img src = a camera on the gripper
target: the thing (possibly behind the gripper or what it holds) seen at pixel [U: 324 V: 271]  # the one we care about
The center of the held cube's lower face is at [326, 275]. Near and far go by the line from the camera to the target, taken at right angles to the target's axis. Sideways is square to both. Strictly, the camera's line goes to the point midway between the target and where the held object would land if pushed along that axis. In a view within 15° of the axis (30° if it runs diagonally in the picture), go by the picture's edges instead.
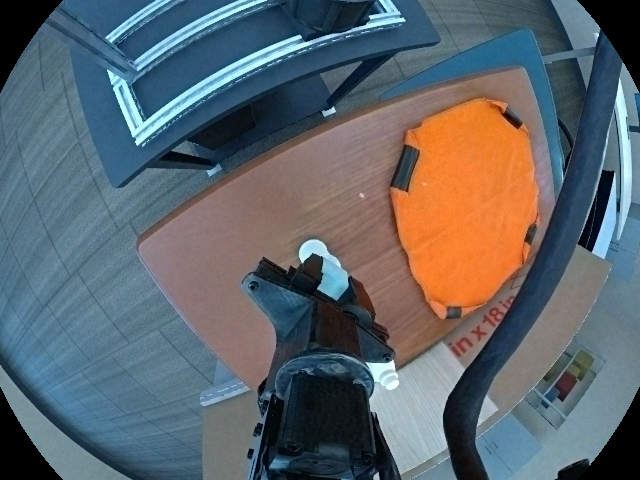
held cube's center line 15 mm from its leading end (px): [325, 284]
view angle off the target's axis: 26.8°
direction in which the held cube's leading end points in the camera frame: [0.06, -0.31, 0.95]
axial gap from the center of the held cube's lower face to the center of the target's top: 6.4 mm
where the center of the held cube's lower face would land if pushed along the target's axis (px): [324, 271]
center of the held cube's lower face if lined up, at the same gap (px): [326, 274]
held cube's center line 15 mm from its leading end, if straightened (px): [331, 283]
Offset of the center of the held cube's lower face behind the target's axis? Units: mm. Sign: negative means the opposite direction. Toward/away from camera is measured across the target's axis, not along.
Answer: +0.2
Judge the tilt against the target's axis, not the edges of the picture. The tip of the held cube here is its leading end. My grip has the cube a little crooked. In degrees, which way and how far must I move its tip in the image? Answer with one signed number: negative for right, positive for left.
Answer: 14.9°
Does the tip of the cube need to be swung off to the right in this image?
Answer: No.
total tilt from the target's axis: 15.9°
